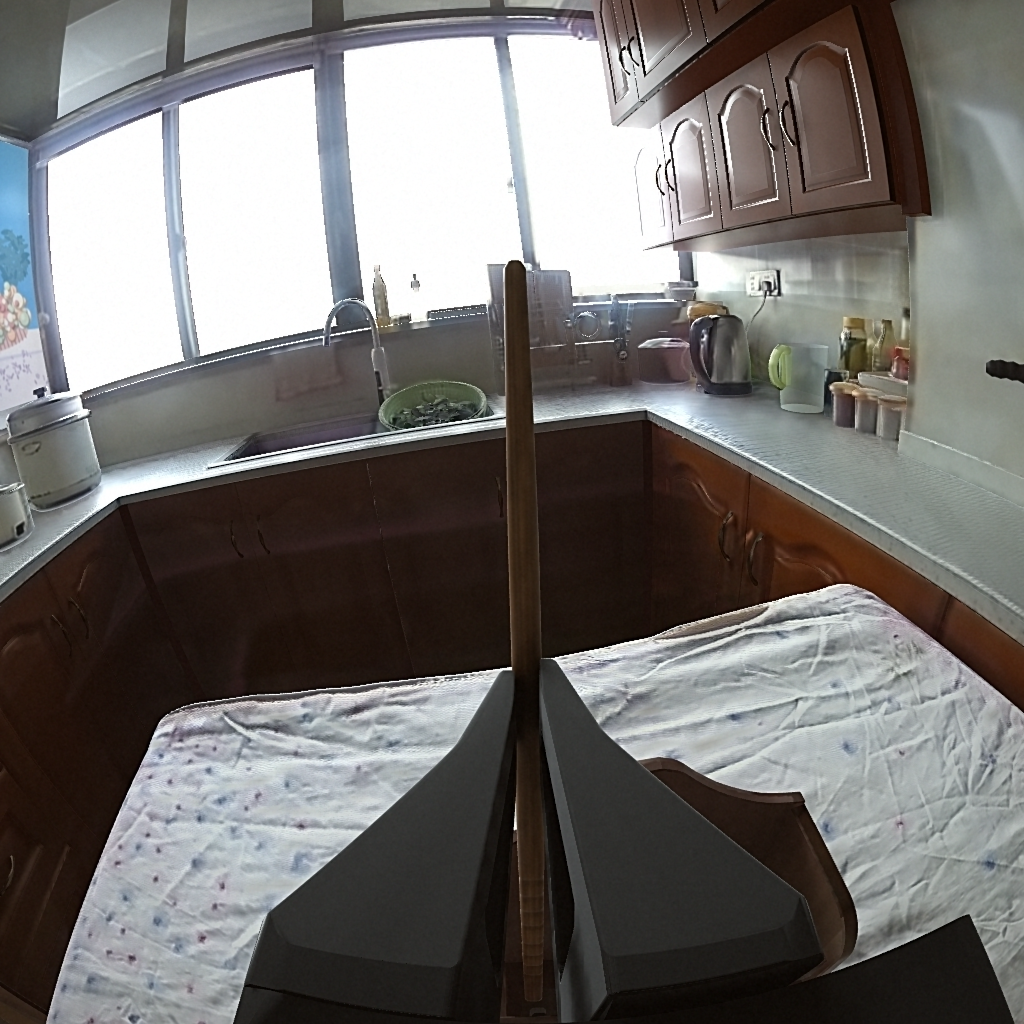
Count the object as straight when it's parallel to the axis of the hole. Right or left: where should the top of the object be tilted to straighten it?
left
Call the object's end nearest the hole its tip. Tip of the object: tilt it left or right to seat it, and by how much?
Right by 3.7°
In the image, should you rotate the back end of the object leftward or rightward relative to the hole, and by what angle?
Leftward, 3.7°
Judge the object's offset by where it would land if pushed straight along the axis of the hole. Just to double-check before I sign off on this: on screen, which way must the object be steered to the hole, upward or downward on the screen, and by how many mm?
Upward, 2 mm
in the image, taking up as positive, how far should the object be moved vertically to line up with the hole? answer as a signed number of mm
+2 mm
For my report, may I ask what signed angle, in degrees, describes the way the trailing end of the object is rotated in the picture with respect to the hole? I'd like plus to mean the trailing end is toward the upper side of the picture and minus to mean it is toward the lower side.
+7.8°
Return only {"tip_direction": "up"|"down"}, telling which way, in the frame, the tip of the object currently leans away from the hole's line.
{"tip_direction": "down"}
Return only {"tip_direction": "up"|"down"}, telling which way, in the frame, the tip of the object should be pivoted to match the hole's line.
{"tip_direction": "up"}
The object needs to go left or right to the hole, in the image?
Left
